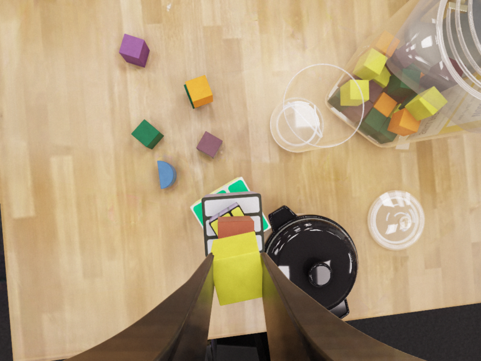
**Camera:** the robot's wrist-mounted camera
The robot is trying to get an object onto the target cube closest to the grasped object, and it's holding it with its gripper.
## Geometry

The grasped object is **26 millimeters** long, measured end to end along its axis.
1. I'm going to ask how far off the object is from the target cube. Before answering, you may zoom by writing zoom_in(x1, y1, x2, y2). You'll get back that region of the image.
zoom_in(200, 210, 300, 310)
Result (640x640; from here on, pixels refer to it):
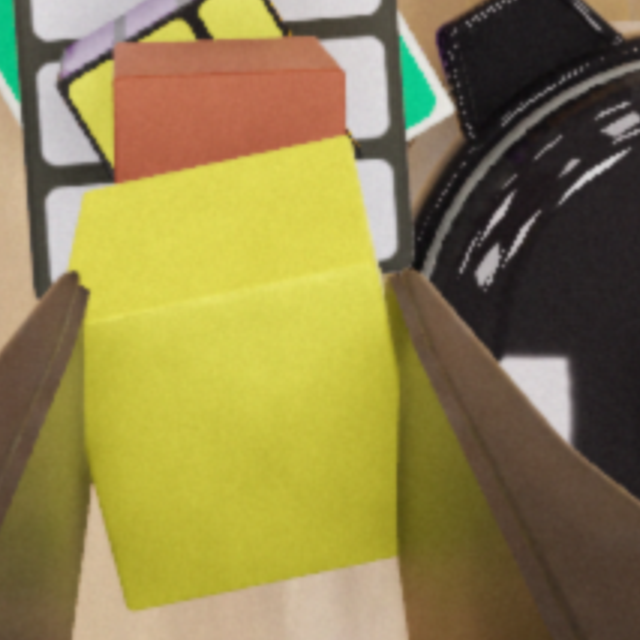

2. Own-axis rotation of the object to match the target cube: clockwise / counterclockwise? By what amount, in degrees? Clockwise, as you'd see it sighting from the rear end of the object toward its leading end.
11° clockwise

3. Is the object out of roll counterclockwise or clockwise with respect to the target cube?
counterclockwise

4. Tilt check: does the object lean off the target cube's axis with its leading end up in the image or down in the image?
up

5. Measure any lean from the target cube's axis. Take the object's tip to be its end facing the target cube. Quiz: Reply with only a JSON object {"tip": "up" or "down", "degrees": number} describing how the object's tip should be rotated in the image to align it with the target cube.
{"tip": "down", "degrees": 11}

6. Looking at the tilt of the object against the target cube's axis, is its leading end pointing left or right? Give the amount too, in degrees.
4° right

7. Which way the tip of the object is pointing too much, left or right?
It points too much to the right.

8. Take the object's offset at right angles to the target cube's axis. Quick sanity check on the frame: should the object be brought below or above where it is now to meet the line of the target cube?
Above

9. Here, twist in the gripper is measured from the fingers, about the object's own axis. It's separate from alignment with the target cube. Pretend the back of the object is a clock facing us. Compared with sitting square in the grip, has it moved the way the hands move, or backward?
It has moved backward, 13°.

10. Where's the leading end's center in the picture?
[244, 284]

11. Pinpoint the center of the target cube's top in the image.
[232, 190]

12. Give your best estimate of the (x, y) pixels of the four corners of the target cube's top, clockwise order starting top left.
[110, 76], [346, 67], [353, 302], [117, 315]

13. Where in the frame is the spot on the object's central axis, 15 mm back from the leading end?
[246, 370]

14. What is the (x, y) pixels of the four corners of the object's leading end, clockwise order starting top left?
[81, 189], [349, 132], [403, 376], [144, 431]

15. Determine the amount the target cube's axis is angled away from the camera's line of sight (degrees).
14

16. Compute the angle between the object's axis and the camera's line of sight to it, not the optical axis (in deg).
28

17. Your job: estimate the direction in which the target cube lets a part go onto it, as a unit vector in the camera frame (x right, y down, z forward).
[-0.09, 0.00, 1.00]

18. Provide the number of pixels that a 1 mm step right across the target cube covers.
9.1

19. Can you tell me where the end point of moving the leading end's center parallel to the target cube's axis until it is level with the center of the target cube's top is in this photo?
[228, 221]

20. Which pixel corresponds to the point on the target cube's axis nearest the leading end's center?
[249, 248]
